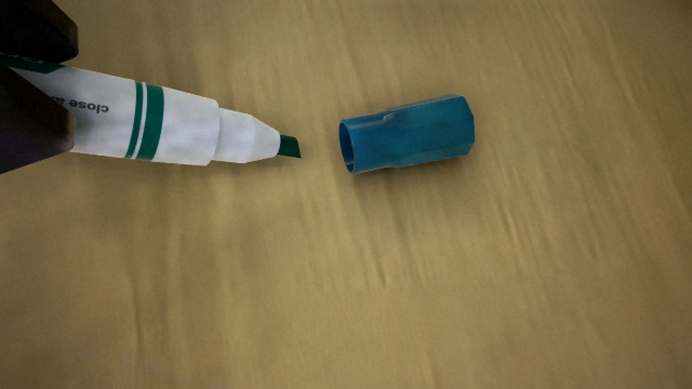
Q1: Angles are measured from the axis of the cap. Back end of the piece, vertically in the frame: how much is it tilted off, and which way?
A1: 19°, up
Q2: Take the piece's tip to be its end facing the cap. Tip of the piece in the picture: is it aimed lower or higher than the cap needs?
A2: lower
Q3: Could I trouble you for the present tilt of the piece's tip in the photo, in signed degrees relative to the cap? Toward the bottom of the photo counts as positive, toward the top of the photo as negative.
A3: +19°
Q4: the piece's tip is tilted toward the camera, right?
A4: no
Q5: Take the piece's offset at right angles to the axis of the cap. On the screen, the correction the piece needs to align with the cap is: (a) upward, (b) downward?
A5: (b) downward
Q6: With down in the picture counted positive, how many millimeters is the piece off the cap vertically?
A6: -1.2 mm
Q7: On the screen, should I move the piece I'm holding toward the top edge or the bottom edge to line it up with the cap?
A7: bottom
